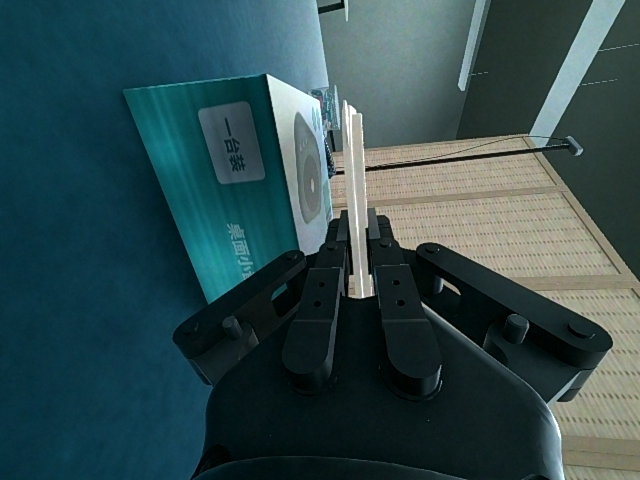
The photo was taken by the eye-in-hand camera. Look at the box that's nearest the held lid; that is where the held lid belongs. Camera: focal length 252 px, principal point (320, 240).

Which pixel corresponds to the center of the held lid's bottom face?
(355, 194)
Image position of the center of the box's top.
(317, 194)
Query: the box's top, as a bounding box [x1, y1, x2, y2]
[266, 73, 335, 331]
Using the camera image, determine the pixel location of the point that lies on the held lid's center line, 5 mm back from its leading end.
(361, 194)
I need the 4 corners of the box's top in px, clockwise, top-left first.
(266, 73), (318, 97), (335, 237), (315, 331)
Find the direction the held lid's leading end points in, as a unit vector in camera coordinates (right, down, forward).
[-0.98, 0.06, 0.19]
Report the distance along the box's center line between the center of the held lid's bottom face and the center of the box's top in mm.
34.7 mm
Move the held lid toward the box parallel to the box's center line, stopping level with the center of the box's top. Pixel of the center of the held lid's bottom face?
(314, 198)
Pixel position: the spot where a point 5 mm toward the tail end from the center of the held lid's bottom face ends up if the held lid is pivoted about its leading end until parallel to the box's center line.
(361, 194)
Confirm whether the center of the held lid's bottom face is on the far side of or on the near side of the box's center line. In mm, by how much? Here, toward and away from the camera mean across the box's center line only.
Can't tell exactly from this view: probably between 22.0 mm to the near side and 1.0 mm to the near side. A closer look or another angle would help.
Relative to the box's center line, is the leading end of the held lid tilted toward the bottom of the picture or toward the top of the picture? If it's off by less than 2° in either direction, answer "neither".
neither
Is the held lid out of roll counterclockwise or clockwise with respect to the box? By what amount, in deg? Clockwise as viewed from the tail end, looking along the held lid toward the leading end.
0°
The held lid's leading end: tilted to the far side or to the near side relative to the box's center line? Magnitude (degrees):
0°
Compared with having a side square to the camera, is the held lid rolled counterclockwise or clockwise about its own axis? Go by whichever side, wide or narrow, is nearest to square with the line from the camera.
counterclockwise
